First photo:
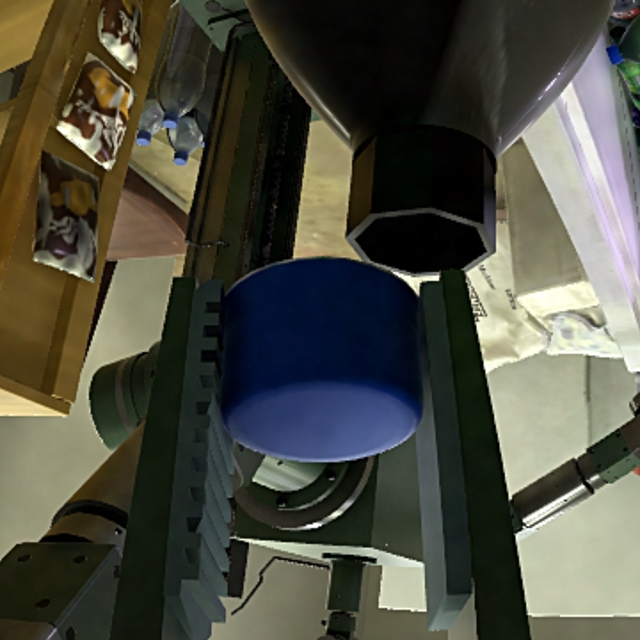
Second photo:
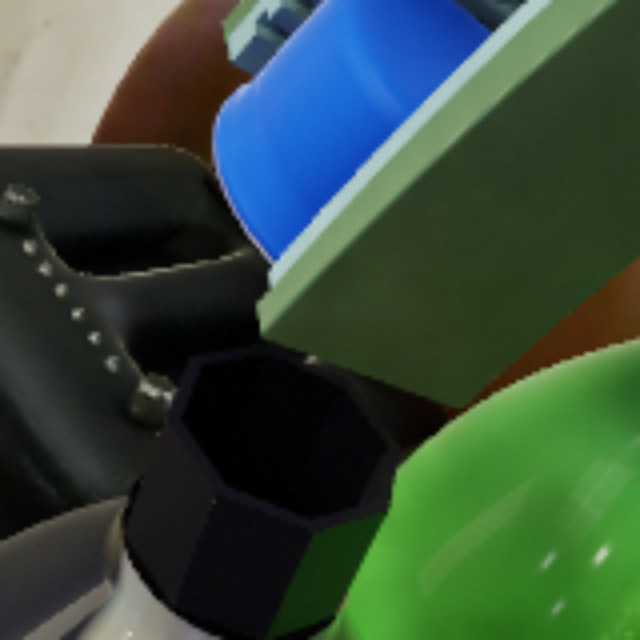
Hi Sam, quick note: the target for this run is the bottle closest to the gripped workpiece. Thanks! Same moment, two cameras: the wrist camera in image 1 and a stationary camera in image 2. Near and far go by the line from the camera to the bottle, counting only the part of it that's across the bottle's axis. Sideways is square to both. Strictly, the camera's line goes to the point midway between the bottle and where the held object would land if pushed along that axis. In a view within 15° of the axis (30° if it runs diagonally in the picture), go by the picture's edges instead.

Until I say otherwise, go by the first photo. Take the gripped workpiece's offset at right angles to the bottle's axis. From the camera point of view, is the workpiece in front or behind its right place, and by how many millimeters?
In front, 2.6 mm
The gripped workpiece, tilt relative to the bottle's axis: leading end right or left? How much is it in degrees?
7° left
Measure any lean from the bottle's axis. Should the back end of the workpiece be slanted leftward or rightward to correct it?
It should be slanted leftward.
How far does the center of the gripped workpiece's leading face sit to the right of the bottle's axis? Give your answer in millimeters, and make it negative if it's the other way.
-15.2
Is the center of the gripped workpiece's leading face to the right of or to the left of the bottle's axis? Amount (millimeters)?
15.2 mm left
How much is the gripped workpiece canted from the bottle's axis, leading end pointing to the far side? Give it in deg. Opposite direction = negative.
12
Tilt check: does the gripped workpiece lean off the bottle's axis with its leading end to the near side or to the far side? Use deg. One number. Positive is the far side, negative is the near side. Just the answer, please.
12
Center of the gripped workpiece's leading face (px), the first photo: (320, 319)
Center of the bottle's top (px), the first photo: (421, 245)
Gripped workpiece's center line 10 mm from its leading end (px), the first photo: (320, 375)
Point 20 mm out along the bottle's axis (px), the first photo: (414, 360)
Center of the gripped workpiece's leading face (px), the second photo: (340, 208)
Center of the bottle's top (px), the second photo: (286, 432)
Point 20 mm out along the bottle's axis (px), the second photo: (368, 265)
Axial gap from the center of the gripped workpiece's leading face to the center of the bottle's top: 15.5 mm
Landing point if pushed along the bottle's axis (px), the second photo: (280, 329)
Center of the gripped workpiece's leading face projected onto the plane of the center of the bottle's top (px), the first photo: (329, 231)
